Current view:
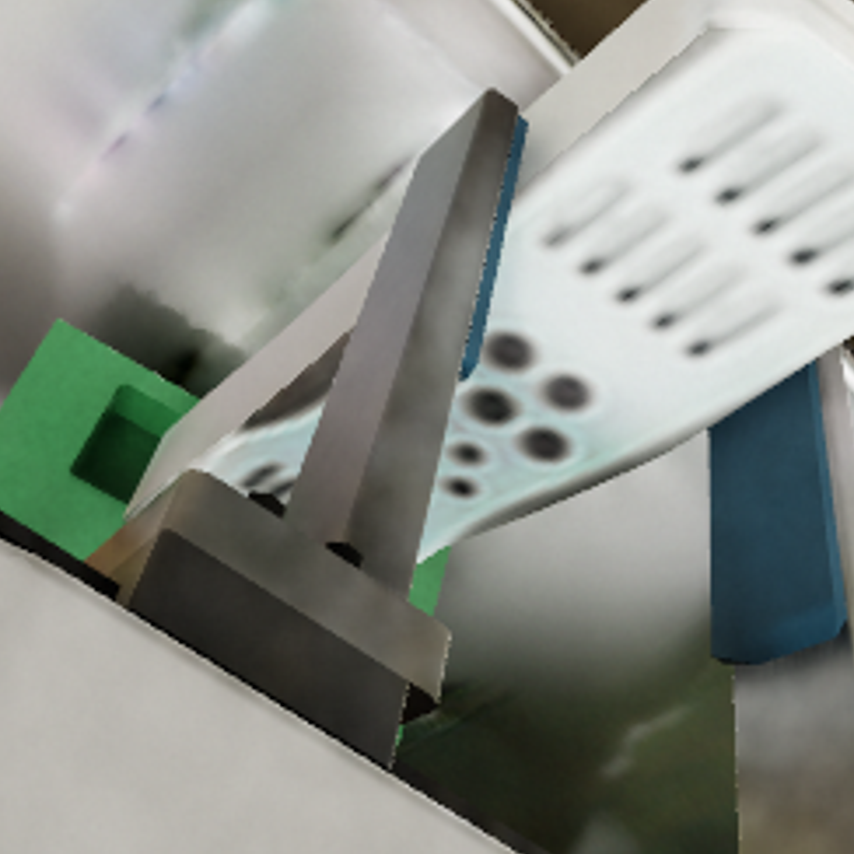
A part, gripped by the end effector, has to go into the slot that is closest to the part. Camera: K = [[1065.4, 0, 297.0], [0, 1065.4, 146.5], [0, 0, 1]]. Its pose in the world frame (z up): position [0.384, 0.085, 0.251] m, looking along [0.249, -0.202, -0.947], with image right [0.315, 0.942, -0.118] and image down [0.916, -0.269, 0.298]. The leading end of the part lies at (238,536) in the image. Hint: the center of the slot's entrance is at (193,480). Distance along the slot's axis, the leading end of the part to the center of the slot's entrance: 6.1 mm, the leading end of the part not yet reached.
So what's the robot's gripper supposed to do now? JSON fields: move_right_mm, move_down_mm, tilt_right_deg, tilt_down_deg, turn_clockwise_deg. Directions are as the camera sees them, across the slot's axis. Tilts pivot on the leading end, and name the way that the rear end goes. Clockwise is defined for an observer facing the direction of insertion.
{"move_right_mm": -9.9, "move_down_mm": -14.0, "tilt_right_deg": -10, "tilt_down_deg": 6, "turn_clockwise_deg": 1}
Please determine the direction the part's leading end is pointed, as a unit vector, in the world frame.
[0.51, -0.79, -0.34]
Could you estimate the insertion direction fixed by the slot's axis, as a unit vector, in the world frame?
[0.57, -0.67, -0.48]
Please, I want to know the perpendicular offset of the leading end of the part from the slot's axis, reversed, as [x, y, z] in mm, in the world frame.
[-13.9, -6.0, -8.0]
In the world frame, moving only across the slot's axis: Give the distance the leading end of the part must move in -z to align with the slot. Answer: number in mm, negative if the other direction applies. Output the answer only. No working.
8.0
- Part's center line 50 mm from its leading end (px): (360,449)
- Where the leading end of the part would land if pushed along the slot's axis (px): (229,543)
